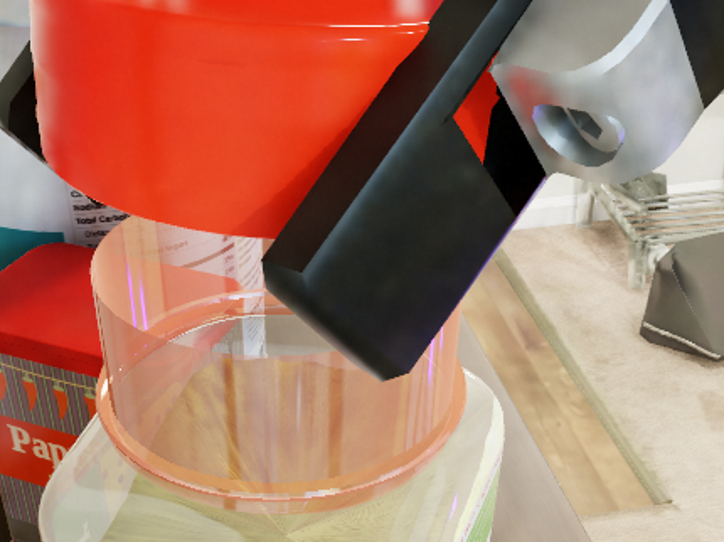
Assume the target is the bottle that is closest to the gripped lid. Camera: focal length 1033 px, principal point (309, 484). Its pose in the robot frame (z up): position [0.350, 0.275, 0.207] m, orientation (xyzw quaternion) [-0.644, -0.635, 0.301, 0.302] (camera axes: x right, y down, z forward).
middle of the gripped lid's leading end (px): (276, 143)
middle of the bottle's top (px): (281, 374)
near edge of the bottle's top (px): (284, 494)
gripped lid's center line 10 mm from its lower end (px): (279, 56)
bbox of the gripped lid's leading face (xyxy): [42, 73, 503, 241]
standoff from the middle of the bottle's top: 33.3 mm
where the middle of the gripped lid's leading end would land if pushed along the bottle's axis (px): (281, 374)
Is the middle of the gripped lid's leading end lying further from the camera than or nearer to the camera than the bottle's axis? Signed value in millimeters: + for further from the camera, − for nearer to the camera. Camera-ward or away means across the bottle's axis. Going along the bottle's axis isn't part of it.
0.1
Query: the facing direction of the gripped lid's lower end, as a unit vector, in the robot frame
[0.03, -0.06, -1.00]
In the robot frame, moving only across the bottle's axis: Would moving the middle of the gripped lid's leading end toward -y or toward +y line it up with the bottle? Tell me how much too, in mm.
0.0 mm
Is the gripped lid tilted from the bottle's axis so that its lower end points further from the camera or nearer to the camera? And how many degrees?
1° nearer
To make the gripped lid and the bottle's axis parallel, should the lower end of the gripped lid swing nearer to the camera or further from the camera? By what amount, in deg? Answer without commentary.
1° further
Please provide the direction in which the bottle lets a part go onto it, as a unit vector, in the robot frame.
[0.00, 0.00, -1.00]
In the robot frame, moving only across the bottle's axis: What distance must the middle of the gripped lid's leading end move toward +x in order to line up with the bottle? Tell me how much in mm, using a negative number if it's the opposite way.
0.1
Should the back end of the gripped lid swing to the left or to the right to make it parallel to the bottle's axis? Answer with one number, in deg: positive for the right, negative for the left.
-4
